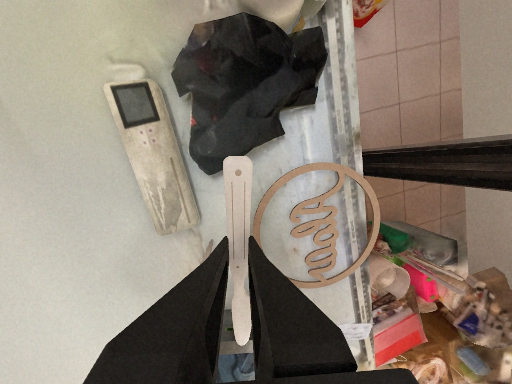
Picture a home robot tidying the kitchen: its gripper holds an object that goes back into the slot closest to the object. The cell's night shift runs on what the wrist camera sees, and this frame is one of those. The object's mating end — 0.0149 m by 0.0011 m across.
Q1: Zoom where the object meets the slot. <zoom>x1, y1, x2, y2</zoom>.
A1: <zoom>200, 284, 300, 384</zoom>
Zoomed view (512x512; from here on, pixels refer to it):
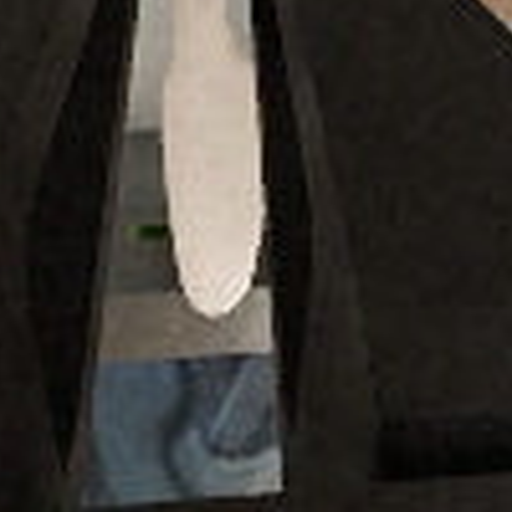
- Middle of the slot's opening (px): (174, 230)
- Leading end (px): (218, 311)
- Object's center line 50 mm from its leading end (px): (217, 160)
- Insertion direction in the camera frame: [-0.09, 0.91, 0.40]
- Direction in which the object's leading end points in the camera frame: [-0.03, 0.91, 0.40]
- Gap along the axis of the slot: 8 mm
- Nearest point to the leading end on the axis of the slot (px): (175, 209)
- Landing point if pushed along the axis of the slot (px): (216, 332)
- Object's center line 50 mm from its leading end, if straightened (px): (233, 159)
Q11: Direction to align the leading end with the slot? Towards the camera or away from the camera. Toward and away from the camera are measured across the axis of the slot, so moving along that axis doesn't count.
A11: Away
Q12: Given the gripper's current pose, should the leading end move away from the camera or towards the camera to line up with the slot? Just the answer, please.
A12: Away
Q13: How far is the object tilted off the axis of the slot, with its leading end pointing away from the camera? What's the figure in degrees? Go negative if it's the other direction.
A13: 0
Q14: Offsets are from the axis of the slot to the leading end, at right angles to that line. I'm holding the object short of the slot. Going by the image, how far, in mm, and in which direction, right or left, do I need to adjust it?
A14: 11 mm, left
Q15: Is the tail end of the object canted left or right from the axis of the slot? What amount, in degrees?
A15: Left, 3°
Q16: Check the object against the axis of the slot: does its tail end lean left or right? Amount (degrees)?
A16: Left, 3°
